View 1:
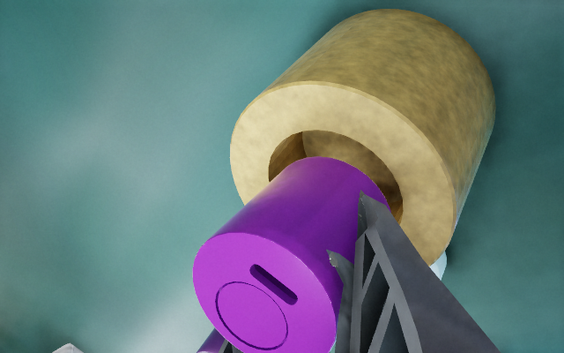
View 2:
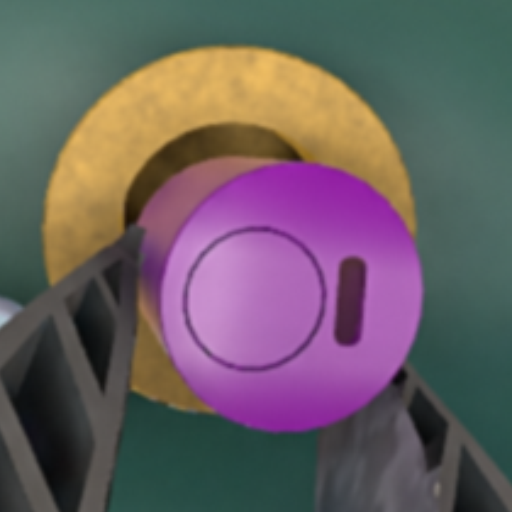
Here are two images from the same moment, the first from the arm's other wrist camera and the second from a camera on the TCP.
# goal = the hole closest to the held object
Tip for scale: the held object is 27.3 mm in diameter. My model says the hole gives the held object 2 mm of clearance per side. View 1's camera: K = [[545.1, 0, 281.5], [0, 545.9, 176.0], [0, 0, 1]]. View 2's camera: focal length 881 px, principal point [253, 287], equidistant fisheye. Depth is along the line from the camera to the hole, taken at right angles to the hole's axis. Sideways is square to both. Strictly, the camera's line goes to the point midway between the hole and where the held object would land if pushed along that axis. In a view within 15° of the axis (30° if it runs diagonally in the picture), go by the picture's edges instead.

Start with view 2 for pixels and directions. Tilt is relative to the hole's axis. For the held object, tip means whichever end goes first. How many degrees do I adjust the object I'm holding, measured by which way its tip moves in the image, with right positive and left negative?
7.8°
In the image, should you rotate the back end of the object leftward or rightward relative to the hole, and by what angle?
Leftward, 7.8°
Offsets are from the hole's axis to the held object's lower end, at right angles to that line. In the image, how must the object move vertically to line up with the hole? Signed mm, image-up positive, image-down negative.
+2 mm
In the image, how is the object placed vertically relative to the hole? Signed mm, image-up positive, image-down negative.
-2 mm
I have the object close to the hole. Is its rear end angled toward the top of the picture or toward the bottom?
Top
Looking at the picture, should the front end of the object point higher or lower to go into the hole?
higher
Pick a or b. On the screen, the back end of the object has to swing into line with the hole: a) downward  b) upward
a
